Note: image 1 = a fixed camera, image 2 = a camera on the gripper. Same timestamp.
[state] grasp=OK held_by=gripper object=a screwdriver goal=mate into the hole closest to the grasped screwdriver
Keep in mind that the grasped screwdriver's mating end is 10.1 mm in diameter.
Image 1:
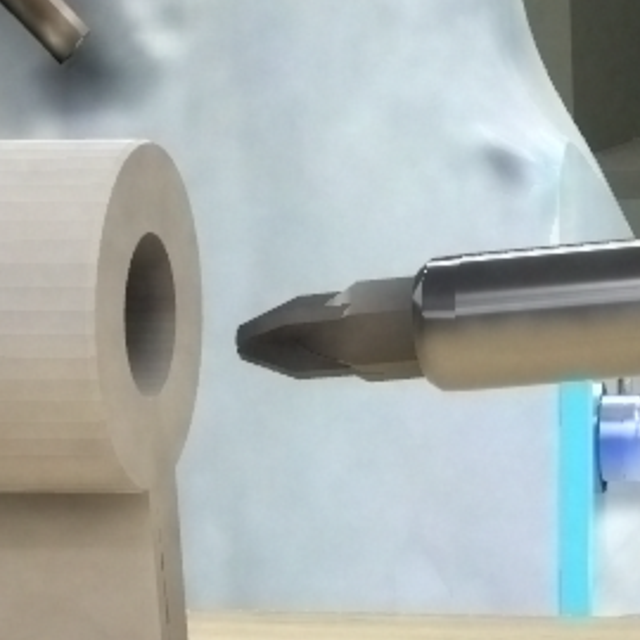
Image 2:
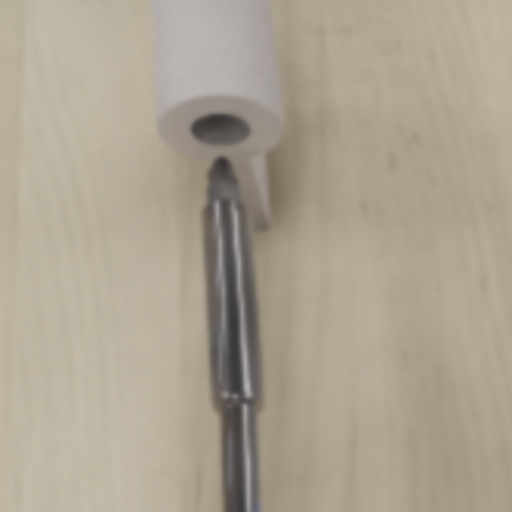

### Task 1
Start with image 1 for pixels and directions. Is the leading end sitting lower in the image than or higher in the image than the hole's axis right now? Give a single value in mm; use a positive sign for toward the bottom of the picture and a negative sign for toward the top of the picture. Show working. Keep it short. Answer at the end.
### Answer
Leading end at [240, 342], hole at [150, 315]
Gap along the axis ≈ 7.0 mm
Pushed straight in, it lands at [150, 342]
Its miss has a component of 26.8 px toward the bottom of the picture
Scale that way ≈ 13.45 px/mm
Offset = 26.8 / 13.45 = 2.0 mm
Answer: 2.0

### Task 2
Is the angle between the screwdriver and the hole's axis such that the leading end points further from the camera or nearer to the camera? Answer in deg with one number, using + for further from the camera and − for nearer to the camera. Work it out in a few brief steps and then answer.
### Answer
If it were straight, the screwdriver would be seen about 73° from end-on
It's seen about 74° from end-on
Its rear end leans 74 - 73 = 1° further from the camera, so its leading end points nearer to the camera
Answer: -1

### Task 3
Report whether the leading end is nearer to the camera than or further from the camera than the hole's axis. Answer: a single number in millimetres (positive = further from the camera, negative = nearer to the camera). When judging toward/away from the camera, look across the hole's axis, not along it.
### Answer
0.0

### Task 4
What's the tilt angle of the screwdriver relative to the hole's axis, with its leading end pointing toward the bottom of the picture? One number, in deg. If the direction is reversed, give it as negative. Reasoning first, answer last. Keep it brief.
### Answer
Leading end at [240, 342]
20 mm back along its center line: [501, 320]
If it were straight, that would be at [502, 343]
The difference has a component of 23.2 px toward the top of the picture
At about 13.69 px/mm, that's 23.2 / 13.69 = 1.7 mm
Its rear end leans asin(1.7 / 20) = 5° that way, so its leading end points toward the bottom of the picture
Answer: 5
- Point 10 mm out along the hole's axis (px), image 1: [279, 315]
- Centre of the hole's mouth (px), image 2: [220, 130]
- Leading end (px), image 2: [221, 159]
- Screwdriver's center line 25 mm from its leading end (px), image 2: [228, 250]
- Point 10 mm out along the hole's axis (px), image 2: [222, 165]
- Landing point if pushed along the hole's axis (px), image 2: [219, 135]
